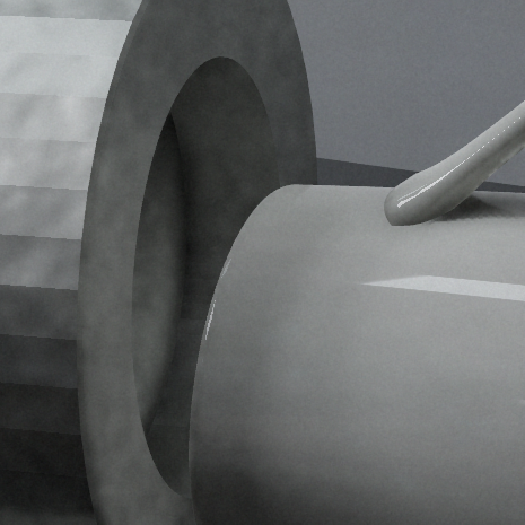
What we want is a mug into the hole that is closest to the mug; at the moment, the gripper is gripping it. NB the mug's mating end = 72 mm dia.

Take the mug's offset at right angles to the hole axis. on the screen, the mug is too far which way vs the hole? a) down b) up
a

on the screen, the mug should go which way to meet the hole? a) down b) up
b

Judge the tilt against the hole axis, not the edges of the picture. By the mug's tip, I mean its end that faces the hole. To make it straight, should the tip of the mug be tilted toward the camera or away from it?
The tip should be tilted 2° toward the camera.

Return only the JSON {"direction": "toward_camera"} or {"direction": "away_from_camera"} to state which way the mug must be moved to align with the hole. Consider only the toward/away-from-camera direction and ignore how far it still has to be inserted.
{"direction": "away_from_camera"}

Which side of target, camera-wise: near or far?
Near.

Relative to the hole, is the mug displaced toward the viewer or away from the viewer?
Toward the viewer

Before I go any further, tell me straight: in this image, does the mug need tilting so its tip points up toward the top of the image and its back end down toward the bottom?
No

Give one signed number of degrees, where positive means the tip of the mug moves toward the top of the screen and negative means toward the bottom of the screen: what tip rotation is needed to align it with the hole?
-4

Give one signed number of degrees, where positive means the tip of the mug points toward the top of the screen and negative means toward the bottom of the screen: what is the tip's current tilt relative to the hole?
4
